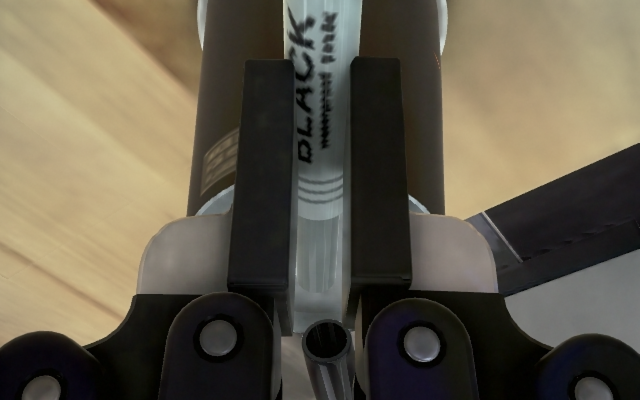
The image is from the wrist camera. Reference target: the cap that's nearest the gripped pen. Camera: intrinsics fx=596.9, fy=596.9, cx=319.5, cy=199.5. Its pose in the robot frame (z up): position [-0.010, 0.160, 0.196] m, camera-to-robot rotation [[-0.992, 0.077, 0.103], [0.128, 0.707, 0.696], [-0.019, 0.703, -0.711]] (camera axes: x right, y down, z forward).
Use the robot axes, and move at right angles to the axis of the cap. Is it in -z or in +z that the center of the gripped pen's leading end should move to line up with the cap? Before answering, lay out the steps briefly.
Move right ≈ -0.8 mm, along [-0.98, 0.00, -0.19]
Move away from the camera ≈ -2.8 mm, along [0.19, 0.01, -0.98]
z: -0.8 × -0.19 + -2.8 × -0.98 = 2.9 mm
Final answer: +z
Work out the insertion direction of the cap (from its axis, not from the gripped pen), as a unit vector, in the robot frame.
[0.00, 1.00, 0.01]
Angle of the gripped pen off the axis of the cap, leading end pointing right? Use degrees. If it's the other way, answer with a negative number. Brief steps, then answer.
Leading end at (315, 276)
50 mm back along its center line: (320, 101)
If it were straight, that would be at (277, 92)
The difference has a component of 39.6 px right
At about 5.95 px/mm, that's 39.6 / 5.95 = 6.7 mm
Its rear end leans asin(6.7 / 50) = 8° that way, so its leading end points left
Final answer: -8
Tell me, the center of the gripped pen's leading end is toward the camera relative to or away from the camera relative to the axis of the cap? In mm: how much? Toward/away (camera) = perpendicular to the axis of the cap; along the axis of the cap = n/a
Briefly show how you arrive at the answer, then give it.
Leading end at (315, 276), cap at (326, 339)
Gap along the axis ≈ 21.7 mm
Pushed straight in, it lands at (327, 329)
Its miss has a component of 9.4 px away from the camera
Scale that way ≈ 3.39 px/mm
Offset = 9.4 / 3.39 = 2.8 mm
Final answer: Away, 2.8 mm
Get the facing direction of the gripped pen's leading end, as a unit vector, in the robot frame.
[0.15, 0.99, -0.05]
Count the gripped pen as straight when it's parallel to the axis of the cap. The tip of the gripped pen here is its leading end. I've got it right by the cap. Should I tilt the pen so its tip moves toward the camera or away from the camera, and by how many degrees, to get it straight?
Tip toward the camera, 5°
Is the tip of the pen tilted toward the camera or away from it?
away
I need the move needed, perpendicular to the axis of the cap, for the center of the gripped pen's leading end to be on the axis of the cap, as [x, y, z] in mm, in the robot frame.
[0.2, 0.0, 2.9]
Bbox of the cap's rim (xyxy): [306, 322, 346, 358]
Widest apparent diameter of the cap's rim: 42 px
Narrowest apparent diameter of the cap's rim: 35 px
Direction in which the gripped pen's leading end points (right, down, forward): [-0.02, 0.68, 0.74]
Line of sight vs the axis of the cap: 33 degrees
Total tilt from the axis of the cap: 9 degrees
